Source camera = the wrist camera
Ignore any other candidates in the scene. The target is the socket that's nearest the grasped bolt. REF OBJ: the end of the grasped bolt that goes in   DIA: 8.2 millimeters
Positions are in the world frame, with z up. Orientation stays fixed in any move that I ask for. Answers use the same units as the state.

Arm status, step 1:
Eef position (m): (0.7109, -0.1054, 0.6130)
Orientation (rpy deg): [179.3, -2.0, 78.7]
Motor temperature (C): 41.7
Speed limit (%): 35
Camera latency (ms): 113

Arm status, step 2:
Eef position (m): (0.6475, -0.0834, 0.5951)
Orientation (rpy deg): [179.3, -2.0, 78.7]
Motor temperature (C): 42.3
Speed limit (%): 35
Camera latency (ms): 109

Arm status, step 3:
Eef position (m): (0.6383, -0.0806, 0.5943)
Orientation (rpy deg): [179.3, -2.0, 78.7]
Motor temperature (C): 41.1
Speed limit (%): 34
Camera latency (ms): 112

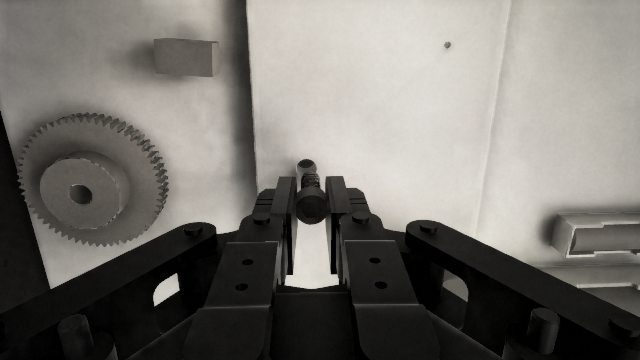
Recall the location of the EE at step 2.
(0.6475, -0.0834, 0.5951)

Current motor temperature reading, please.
41.1 C
